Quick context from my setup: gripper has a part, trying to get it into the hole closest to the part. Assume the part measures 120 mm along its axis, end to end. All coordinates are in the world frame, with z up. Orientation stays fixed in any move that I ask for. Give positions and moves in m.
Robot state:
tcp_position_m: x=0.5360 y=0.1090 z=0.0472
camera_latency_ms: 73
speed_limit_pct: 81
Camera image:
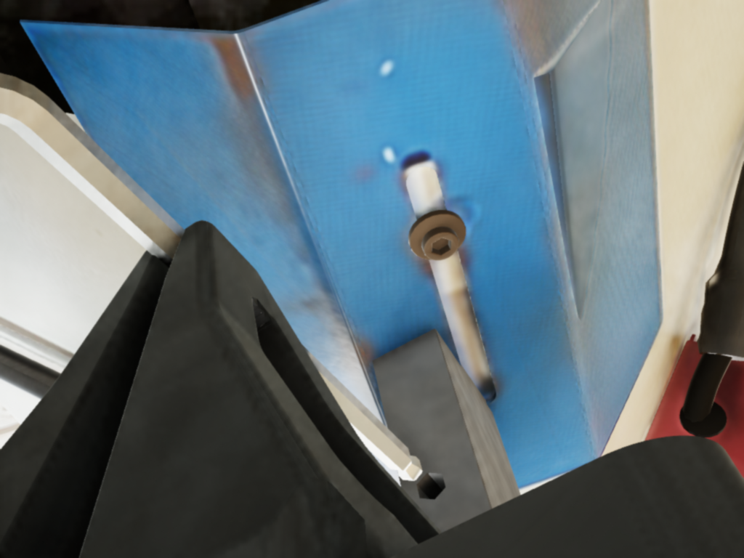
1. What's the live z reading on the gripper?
0.0472 m
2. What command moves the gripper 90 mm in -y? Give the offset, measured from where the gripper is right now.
x=0.0000 y=-0.0900 z=0.0000
